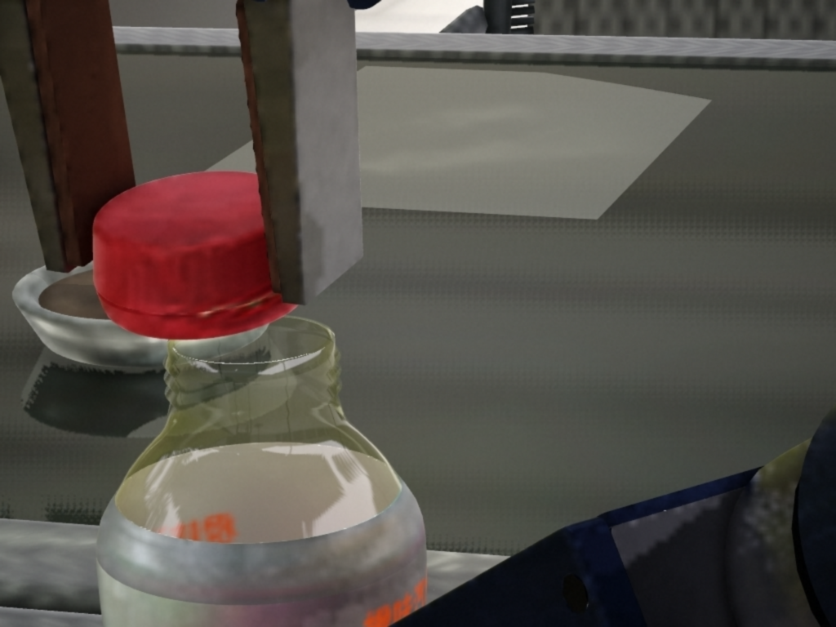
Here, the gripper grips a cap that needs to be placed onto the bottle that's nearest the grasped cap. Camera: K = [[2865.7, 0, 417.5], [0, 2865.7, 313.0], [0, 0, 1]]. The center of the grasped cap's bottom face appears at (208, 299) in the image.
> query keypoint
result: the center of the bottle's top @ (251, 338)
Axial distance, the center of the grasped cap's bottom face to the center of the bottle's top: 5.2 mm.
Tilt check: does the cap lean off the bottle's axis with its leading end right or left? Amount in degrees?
Right, 3.8 degrees
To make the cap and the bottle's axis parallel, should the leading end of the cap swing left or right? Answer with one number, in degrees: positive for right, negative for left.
-3.8
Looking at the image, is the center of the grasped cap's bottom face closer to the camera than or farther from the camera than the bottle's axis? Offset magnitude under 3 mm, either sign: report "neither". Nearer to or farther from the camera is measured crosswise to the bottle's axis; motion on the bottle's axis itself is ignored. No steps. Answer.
Farther
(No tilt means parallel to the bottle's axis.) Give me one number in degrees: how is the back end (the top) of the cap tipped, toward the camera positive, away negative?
+6.9°
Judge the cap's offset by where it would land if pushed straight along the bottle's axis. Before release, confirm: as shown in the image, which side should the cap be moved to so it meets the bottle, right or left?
Right
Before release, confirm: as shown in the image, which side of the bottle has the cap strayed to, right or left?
Left
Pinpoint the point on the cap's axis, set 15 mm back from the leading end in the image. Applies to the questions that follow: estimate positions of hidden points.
(198, 221)
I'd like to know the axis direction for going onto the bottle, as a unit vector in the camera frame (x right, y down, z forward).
[0.03, 0.96, 0.29]
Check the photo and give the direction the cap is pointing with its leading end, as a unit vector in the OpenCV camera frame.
[0.09, 0.91, 0.41]
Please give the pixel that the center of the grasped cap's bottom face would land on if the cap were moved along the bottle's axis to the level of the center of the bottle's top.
(209, 326)
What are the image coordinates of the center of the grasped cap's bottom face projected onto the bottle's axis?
(249, 310)
